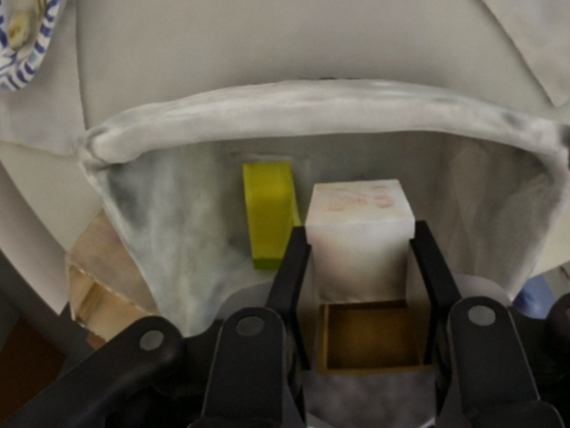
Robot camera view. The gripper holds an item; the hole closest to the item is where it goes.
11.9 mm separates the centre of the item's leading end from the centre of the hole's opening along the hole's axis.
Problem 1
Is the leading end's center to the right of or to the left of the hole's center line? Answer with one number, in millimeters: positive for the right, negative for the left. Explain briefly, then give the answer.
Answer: Leading end at [361, 274], hole at [374, 323]
Gap along the axis ≈ 11.9 mm
Pushed straight in, it lands at [360, 295]
Its miss has a component of 15.8 px to the left
Scale that way ≈ 2.83 px/mm
Offset = 15.8 / 2.83 = 5.6 mm
So: -5.6

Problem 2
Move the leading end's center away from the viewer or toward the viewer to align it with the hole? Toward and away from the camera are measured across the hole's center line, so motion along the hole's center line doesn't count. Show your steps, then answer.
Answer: Leading end at [361, 274], hole at [374, 323]
Gap along the axis ≈ 11.9 mm
Pushed straight in, it lands at [360, 295]
Its miss has a component of 27.2 px away from the viewer
Scale that way ≈ 2.3 px/mm
Offset = 27.2 / 2.3 = 11.8 mm
So: toward

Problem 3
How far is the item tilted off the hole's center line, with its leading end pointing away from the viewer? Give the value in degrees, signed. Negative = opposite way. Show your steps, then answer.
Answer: If it were straight, the item would be seen about 40° from end-on
It's seen about 51° from end-on
Its back end leans 51 - 40 = 11° away from the viewer, so its leading end points toward the viewer
So: -11

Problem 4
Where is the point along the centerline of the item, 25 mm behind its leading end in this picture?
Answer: [358, 208]

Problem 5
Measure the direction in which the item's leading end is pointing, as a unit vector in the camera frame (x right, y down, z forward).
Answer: [0.05, 0.93, 0.37]
